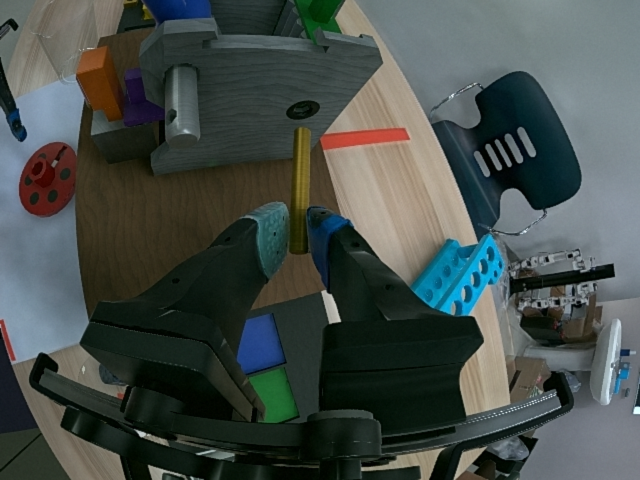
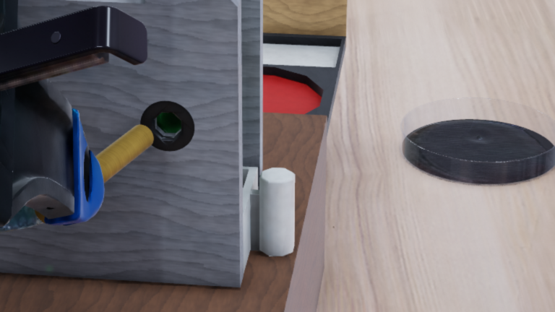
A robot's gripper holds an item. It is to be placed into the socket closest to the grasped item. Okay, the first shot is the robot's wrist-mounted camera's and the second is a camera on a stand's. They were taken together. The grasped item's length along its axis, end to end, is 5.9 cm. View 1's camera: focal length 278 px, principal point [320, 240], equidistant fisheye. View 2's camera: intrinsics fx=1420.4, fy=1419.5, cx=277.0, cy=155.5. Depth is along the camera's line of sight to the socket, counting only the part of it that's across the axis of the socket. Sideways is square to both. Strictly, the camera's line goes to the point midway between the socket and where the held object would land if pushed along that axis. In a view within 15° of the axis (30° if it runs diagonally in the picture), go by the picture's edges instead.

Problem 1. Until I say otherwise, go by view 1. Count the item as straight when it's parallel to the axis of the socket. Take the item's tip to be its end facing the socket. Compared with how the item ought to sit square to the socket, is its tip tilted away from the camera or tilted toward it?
Away from the camera
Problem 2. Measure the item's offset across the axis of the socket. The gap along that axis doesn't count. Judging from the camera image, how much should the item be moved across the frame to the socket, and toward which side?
3 mm toward the right
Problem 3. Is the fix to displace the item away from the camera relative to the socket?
Yes
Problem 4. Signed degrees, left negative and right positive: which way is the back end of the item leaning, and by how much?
-12°
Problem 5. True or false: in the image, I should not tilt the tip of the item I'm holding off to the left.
False
